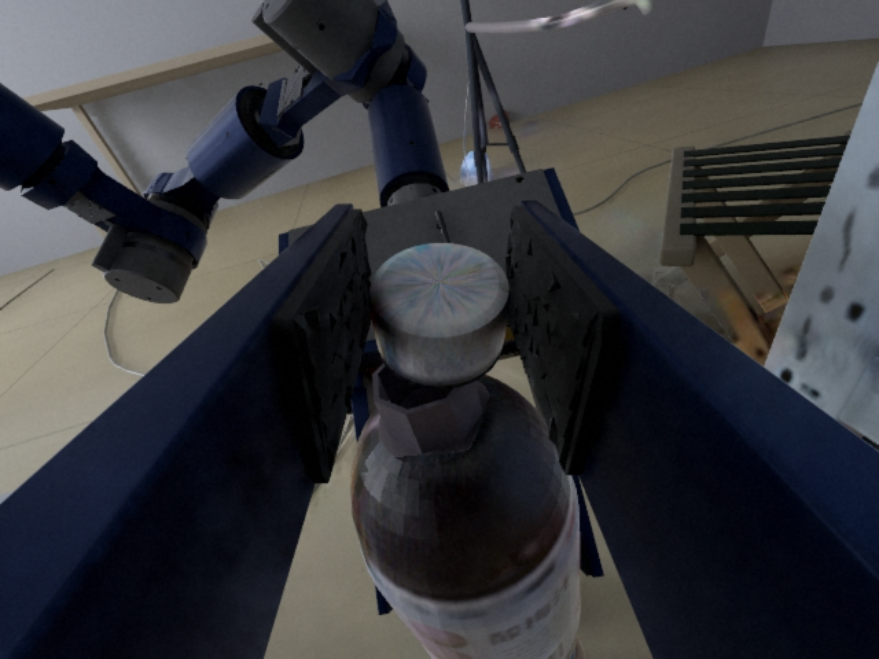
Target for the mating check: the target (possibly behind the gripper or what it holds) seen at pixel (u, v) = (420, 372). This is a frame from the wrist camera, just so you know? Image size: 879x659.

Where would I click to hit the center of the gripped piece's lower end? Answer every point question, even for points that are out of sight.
(440, 335)

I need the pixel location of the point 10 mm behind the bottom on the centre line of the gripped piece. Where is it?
(439, 308)

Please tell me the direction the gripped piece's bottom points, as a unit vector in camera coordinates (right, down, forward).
[0.03, 0.66, 0.75]

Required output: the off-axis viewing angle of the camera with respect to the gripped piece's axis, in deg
40

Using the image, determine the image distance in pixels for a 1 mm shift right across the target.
4.0

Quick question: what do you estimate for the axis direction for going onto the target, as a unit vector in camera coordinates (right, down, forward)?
[0.22, 0.79, 0.57]

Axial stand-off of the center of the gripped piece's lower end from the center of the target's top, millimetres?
5.1 mm

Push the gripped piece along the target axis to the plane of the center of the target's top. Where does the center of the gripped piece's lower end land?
(444, 351)

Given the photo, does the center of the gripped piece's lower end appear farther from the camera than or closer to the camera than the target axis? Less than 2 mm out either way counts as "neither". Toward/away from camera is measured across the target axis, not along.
farther

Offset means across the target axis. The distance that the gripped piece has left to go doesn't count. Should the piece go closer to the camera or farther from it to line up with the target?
Closer

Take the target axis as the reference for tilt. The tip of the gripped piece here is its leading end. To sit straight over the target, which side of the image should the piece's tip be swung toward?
Right

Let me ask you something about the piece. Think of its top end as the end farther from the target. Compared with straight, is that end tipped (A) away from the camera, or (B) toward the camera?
B

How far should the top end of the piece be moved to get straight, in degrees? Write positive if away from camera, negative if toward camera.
+15°

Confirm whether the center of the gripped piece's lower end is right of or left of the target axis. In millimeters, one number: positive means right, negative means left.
7.6
